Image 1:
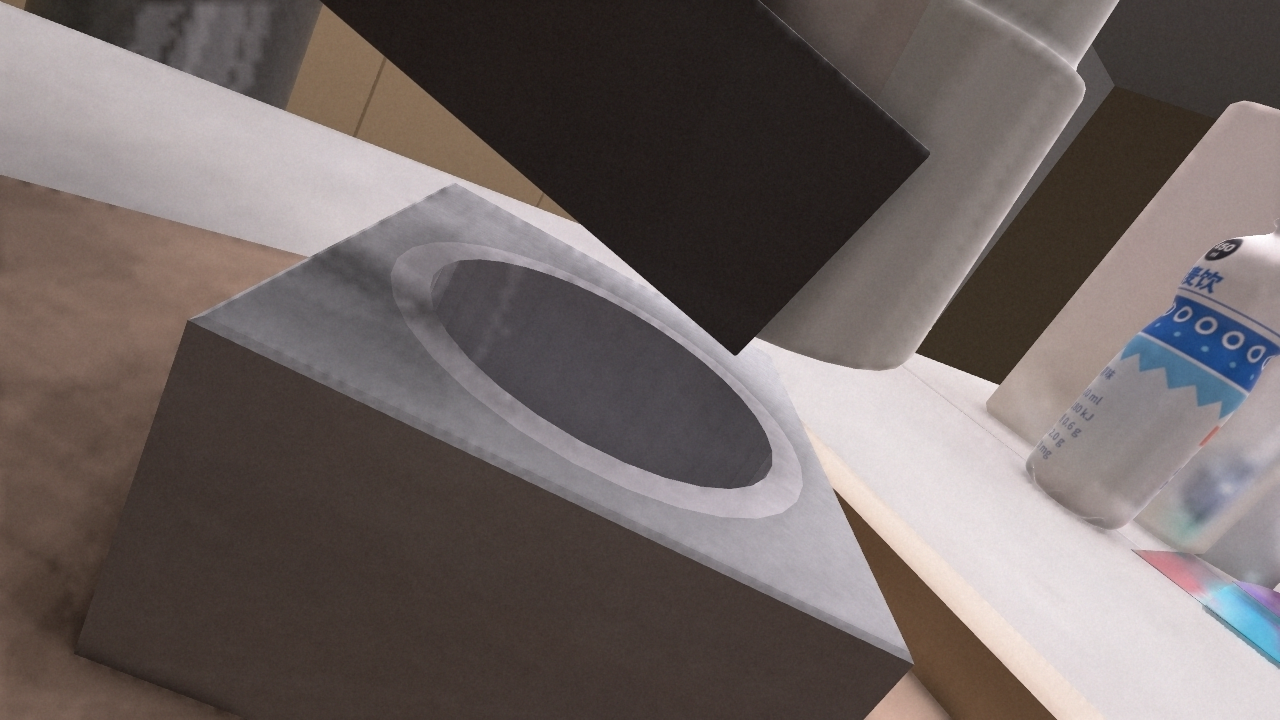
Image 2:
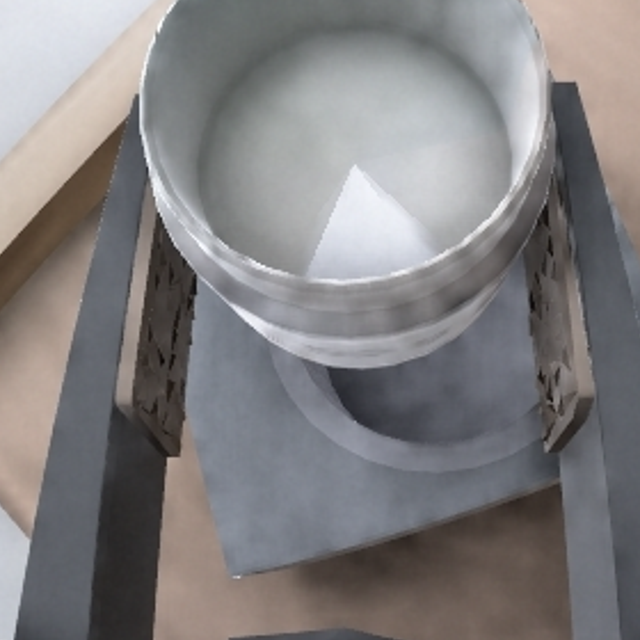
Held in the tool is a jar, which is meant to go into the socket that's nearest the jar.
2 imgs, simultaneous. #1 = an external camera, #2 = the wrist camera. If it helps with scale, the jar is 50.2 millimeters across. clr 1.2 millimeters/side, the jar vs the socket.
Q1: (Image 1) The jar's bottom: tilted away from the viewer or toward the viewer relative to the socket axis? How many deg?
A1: away, 6 deg

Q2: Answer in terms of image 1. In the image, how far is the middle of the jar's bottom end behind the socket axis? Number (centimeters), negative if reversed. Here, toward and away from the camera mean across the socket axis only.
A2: 0.9

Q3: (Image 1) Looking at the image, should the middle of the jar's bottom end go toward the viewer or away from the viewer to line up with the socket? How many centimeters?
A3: toward, 0.9 cm
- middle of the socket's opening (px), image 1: (611, 360)
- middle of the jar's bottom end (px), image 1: (746, 274)
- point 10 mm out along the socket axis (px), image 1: (646, 300)
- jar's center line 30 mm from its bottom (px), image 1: (853, 66)
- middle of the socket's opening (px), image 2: (435, 296)
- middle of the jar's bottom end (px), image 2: (361, 215)
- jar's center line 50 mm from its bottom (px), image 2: (342, 83)
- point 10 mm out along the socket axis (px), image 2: (430, 280)
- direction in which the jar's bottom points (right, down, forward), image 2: [0.05, 0.40, 0.92]
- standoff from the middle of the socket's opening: 1.9 cm
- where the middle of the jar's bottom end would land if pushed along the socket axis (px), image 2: (377, 251)
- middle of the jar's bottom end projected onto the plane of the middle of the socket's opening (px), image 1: (680, 377)

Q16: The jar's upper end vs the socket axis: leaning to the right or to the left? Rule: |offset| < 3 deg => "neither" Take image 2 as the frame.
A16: right
